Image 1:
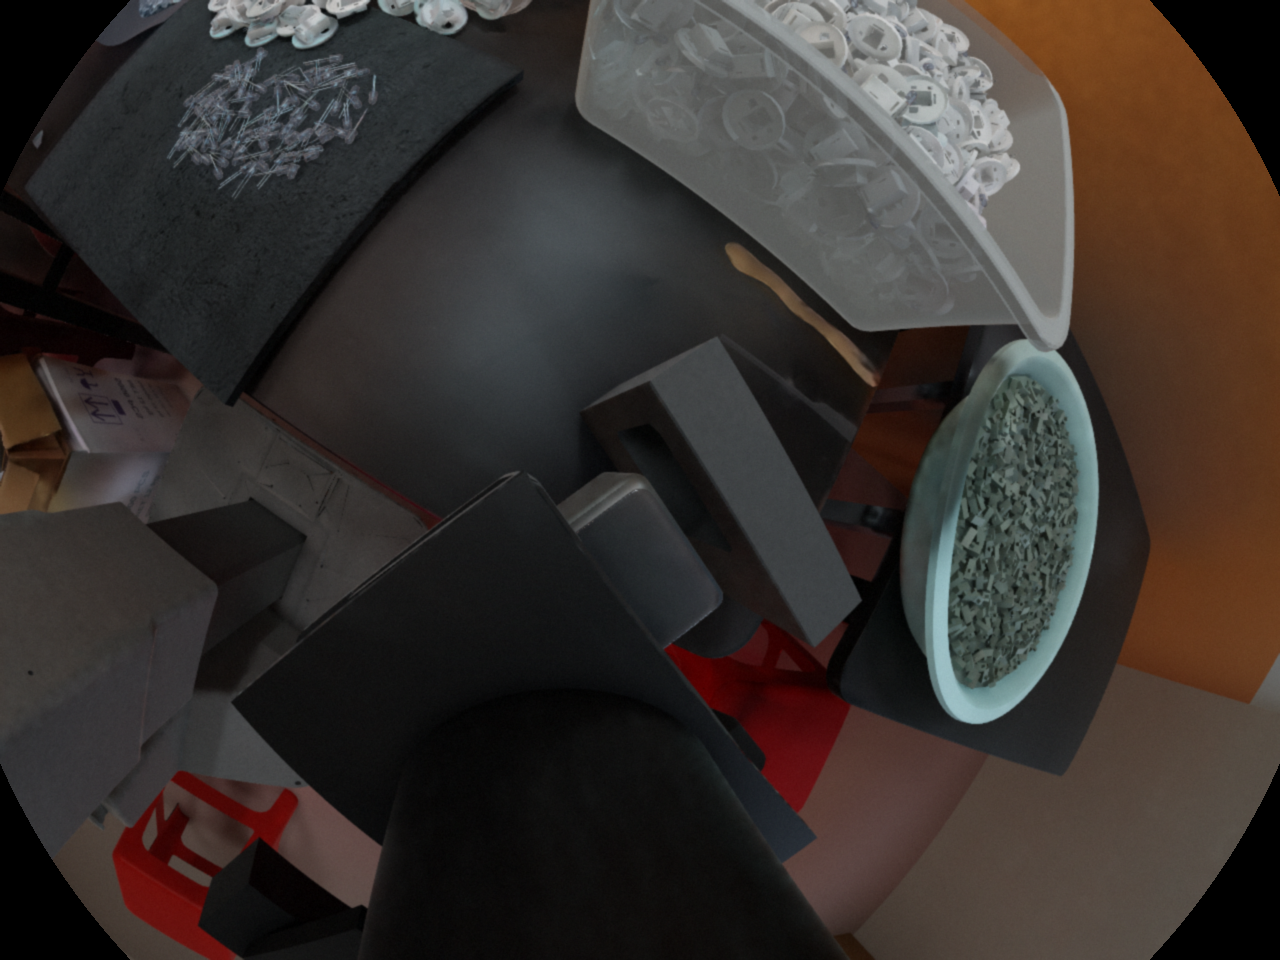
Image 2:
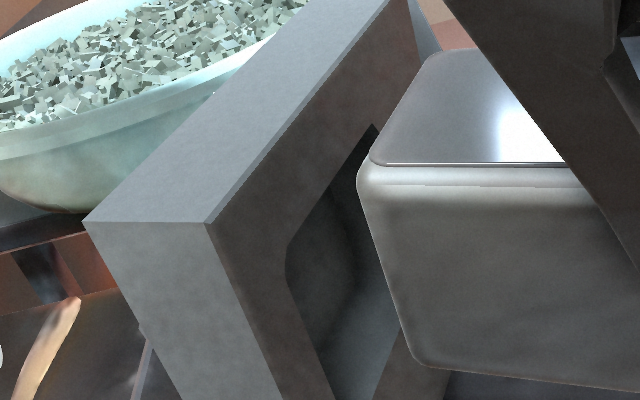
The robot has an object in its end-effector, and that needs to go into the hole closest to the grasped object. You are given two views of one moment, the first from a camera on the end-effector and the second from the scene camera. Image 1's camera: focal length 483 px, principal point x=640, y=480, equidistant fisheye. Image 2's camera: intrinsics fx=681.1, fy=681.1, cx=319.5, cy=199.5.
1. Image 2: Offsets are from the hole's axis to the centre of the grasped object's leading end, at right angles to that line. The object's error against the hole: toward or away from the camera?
Toward
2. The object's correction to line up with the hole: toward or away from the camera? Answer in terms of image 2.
Away
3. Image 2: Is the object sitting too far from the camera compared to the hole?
No
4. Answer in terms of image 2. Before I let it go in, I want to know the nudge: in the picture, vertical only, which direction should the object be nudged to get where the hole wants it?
Down
